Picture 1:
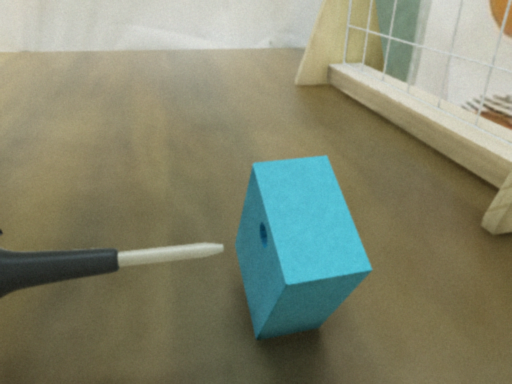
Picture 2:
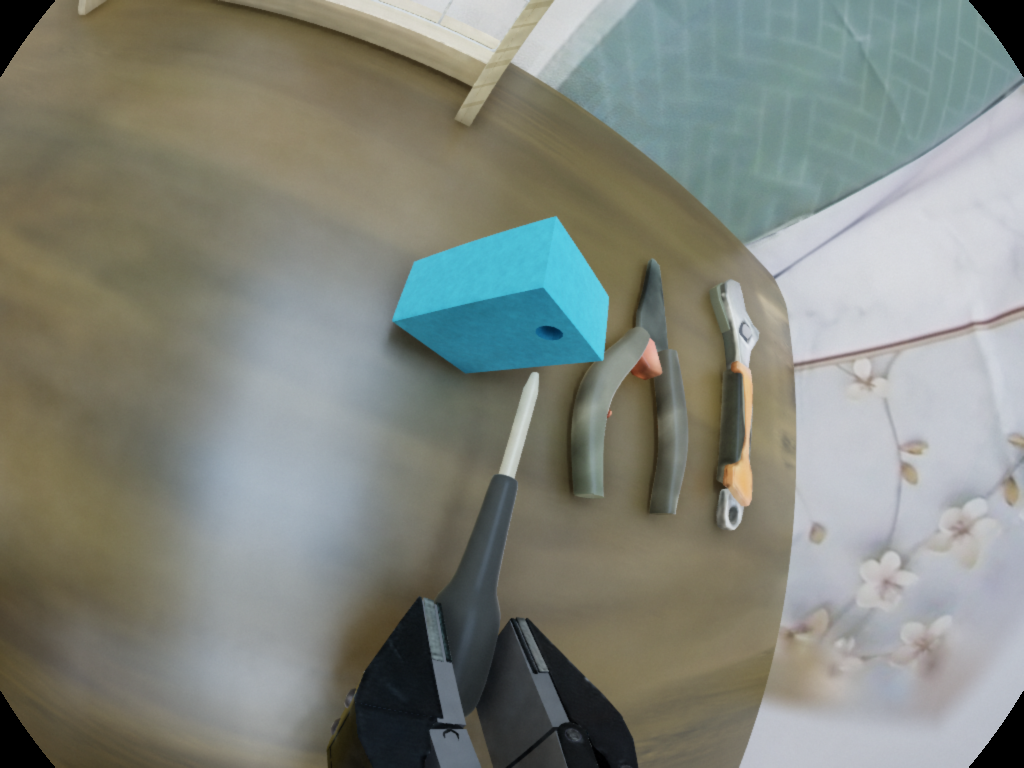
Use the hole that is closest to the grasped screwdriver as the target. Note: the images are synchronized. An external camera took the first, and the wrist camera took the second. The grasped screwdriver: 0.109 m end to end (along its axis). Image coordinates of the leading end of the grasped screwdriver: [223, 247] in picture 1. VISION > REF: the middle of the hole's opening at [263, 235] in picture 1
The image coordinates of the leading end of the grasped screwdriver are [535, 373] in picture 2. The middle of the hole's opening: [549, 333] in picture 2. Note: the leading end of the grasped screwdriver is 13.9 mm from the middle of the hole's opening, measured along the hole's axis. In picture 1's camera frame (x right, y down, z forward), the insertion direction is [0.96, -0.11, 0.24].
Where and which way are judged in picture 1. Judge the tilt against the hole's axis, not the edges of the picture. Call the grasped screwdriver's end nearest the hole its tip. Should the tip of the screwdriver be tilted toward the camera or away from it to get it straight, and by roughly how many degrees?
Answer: Away from the camera, 5°

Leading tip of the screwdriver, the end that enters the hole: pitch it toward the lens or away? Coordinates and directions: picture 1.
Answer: Away

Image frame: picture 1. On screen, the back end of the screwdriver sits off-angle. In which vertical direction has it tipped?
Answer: Up

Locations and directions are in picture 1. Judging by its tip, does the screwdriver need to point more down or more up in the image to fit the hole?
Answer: up

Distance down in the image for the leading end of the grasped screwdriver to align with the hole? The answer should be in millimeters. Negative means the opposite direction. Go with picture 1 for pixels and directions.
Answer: -2

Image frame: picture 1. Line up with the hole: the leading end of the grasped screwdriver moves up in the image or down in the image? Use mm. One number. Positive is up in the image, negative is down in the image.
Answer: 2

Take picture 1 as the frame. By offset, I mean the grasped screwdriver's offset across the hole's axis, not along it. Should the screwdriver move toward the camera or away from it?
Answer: toward

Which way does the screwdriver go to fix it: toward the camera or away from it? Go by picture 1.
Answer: Toward the camera, 2 mm.

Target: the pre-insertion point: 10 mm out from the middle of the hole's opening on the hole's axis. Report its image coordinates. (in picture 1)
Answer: [234, 239]

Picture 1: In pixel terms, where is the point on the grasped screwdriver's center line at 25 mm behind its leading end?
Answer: [147, 256]

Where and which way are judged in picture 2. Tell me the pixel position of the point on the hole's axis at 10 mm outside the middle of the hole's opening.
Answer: [544, 360]

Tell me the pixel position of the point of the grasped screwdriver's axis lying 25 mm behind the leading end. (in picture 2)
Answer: [514, 447]

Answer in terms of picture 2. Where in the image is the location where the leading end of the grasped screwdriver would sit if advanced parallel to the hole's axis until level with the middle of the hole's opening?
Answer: [542, 335]

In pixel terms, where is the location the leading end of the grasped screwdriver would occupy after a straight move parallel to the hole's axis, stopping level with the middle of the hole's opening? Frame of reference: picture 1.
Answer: [262, 241]

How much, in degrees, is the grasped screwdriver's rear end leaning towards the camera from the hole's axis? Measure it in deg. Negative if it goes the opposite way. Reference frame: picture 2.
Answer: 1

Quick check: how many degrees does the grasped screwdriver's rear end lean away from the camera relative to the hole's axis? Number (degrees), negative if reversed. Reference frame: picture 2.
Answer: -1

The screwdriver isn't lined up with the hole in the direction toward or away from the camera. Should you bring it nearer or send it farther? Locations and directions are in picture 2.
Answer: Nearer

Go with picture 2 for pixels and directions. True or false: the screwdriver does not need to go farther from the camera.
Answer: True
